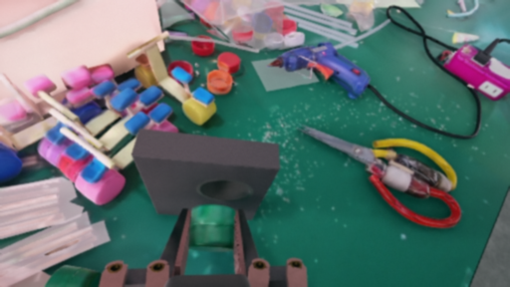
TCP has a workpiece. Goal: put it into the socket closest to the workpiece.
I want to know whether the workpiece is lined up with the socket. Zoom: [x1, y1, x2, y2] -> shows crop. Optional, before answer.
[140, 157, 270, 287]
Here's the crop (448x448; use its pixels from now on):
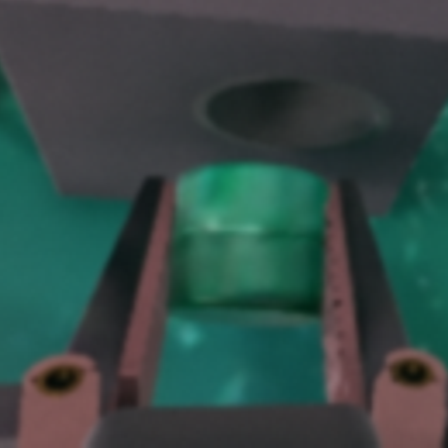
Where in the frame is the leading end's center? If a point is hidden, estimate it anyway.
x=255, y=181
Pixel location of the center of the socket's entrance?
x=292, y=116
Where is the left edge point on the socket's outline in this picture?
x=205, y=110
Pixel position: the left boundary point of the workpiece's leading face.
x=178, y=176
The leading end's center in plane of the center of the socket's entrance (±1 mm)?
No
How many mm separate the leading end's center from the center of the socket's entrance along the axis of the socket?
15.1 mm
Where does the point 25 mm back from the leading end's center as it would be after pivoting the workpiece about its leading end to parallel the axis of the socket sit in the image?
x=241, y=307
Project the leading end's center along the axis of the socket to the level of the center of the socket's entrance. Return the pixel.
x=262, y=113
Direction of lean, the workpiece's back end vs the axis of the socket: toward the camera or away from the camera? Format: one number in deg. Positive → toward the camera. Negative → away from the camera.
-4
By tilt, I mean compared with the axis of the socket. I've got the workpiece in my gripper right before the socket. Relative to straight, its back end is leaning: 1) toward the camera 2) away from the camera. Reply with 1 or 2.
2
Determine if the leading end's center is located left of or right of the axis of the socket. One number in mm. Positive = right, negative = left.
-6.5
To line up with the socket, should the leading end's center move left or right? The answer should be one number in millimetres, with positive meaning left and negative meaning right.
-6.5
